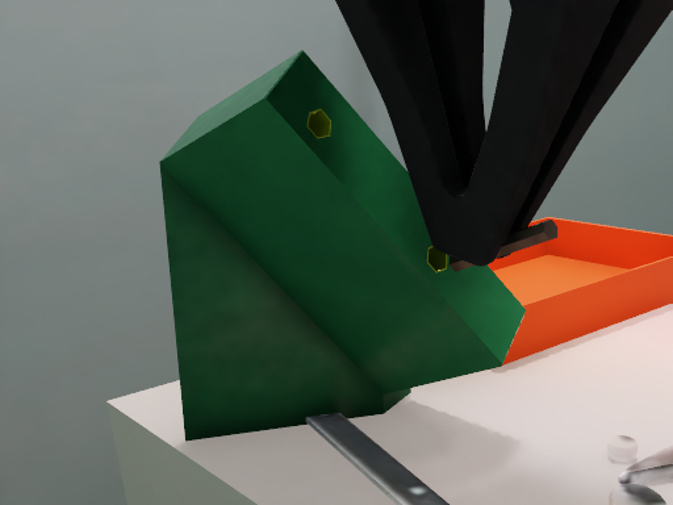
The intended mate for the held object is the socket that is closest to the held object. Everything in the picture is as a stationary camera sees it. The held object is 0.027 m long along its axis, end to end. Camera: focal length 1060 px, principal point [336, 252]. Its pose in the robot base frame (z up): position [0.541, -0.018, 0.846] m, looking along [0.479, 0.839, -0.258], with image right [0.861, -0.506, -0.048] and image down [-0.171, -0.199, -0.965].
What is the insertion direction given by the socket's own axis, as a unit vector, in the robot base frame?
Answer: [-0.25, 0.88, -0.40]
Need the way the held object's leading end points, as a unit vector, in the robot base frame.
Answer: [-0.22, 0.89, -0.40]
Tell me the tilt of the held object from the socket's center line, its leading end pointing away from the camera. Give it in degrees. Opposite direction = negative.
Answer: 2
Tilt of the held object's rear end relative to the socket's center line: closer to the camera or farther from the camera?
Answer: closer
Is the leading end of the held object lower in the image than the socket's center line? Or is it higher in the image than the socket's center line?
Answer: lower
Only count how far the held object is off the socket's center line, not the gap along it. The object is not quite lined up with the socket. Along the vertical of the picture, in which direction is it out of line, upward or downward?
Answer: Downward
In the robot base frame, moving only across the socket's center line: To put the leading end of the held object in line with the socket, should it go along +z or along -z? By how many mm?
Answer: +z, 2.0 mm
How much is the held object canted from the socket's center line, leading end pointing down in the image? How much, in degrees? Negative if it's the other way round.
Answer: 0
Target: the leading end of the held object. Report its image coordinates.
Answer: [455, 262]
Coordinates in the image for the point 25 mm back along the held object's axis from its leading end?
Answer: [543, 232]
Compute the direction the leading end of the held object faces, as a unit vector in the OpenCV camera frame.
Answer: [-0.62, 0.25, 0.74]
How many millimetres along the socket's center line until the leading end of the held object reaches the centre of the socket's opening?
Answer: 4.7 mm
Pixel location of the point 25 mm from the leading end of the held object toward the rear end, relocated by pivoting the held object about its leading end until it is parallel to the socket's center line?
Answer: [545, 231]
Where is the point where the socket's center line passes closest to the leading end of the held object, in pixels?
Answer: [452, 252]
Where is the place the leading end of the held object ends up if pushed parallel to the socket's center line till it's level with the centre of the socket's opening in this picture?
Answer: [440, 267]
